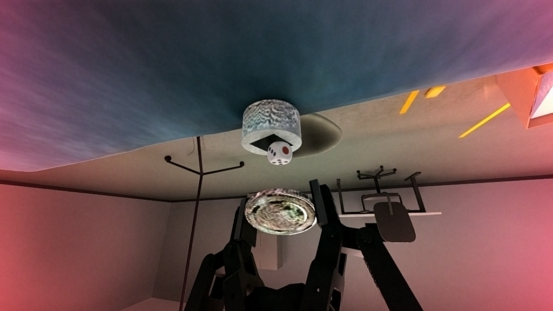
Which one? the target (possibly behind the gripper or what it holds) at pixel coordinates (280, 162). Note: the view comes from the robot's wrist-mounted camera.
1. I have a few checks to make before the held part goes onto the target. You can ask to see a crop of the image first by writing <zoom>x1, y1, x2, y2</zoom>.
<zoom>230, 140, 340, 250</zoom>
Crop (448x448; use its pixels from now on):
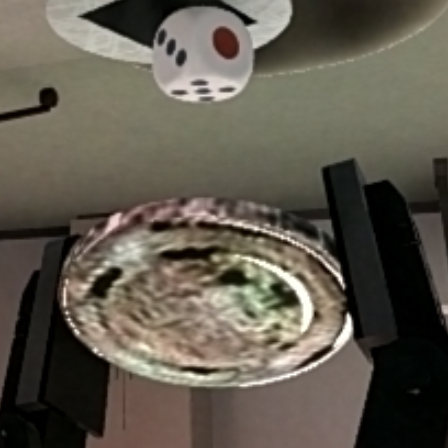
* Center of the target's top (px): [203, 91]
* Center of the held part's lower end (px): [208, 296]
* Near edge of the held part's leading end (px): [210, 197]
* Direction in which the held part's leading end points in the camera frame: [0.04, -0.61, 0.79]
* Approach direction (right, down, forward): [-0.01, -0.93, 0.37]
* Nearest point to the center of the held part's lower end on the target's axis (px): [207, 296]
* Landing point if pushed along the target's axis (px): [203, 91]

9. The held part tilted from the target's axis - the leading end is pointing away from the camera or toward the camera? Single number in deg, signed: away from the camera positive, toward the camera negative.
31

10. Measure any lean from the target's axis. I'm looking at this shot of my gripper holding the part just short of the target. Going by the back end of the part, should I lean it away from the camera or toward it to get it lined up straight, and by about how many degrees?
Away from the camera, 31°

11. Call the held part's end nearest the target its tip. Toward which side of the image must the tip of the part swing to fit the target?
Left

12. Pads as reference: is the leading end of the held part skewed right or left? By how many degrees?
Can't tell exactly from this view: somewhere between 9° left and 19° right. A closer look or another angle would help.

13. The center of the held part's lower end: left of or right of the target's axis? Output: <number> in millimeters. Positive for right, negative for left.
0
